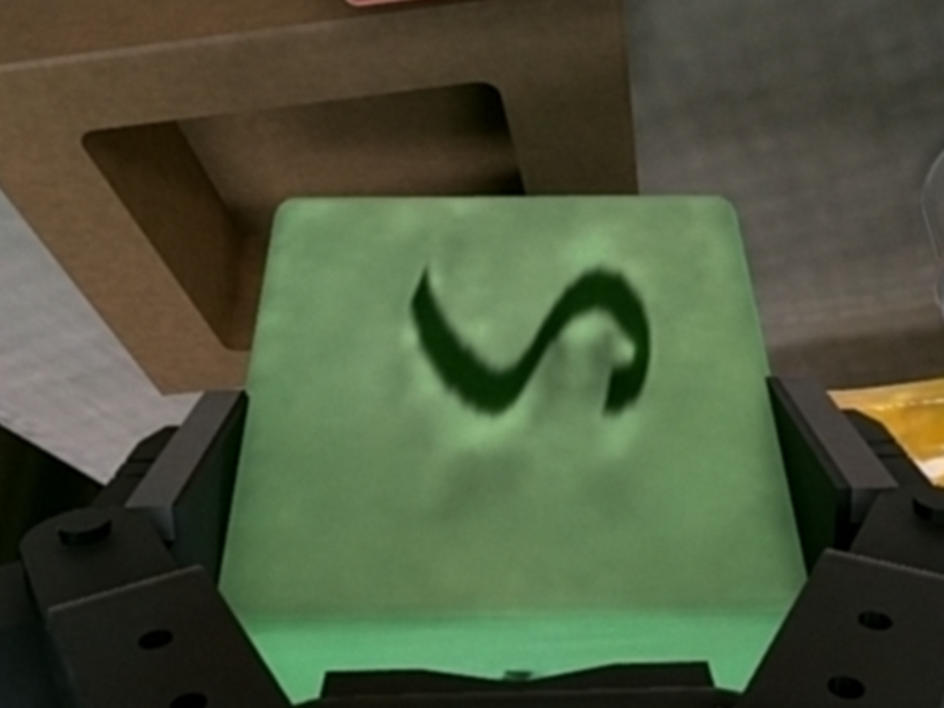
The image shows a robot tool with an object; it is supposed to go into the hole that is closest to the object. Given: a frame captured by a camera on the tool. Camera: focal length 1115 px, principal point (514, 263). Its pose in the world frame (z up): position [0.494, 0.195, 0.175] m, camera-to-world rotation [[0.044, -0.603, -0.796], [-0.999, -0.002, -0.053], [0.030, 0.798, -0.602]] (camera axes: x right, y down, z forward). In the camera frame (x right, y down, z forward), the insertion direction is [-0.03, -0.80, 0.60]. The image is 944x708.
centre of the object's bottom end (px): (509, 329)
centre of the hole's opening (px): (342, 236)
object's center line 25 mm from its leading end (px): (512, 450)
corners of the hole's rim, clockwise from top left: (74, 132), (506, 78), (555, 318), (220, 353)
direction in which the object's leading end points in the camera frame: [-0.02, -0.75, 0.67]
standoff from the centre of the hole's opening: 22.9 mm
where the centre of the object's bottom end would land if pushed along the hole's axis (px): (506, 228)

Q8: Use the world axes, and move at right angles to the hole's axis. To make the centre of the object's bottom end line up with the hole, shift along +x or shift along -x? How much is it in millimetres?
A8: 2.6 mm -x

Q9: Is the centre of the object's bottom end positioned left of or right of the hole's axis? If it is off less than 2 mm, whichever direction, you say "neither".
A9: right

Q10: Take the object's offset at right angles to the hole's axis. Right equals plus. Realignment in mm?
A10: -30.9 mm

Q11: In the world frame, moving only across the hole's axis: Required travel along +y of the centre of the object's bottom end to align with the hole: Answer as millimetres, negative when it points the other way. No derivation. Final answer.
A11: +31.0

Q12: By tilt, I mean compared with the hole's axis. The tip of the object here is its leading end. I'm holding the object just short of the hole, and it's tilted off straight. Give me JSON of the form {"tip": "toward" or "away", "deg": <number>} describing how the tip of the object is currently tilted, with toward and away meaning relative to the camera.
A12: {"tip": "away", "deg": 5}

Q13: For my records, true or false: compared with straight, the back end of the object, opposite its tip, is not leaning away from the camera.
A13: True

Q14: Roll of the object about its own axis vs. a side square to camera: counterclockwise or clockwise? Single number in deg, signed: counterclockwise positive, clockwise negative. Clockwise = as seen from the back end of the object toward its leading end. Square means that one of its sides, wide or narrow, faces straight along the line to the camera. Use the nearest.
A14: -1

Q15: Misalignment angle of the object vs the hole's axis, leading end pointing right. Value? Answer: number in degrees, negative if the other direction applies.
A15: +1

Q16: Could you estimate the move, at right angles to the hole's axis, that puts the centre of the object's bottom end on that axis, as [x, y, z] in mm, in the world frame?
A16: [-2.6, 31.0, 0.0]

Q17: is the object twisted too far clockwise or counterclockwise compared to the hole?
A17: clockwise

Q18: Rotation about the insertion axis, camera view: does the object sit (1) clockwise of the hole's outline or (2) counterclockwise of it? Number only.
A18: 1

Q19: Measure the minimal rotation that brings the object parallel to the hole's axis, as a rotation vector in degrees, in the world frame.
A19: [1, -5, 0]

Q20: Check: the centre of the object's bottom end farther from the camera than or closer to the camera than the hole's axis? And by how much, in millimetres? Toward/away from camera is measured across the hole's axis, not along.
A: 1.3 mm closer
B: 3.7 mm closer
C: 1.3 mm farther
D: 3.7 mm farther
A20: B
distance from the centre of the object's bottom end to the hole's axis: 31.1 mm
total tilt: 5°
